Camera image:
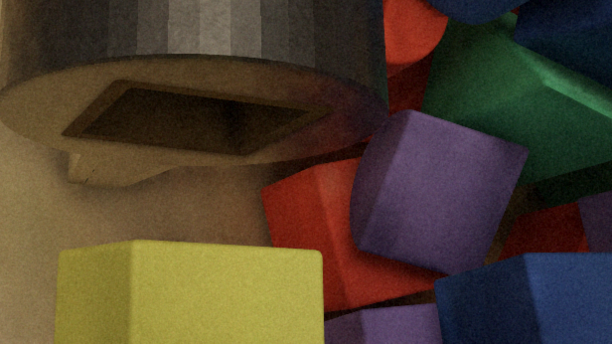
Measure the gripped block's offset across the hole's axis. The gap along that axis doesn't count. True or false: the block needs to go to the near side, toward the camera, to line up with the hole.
False
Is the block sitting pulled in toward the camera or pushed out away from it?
Pulled in toward the camera, 15.5 mm.
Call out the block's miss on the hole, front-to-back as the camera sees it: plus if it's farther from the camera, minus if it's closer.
-15.5 mm
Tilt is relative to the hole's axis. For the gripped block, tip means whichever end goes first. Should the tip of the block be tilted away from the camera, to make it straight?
Yes
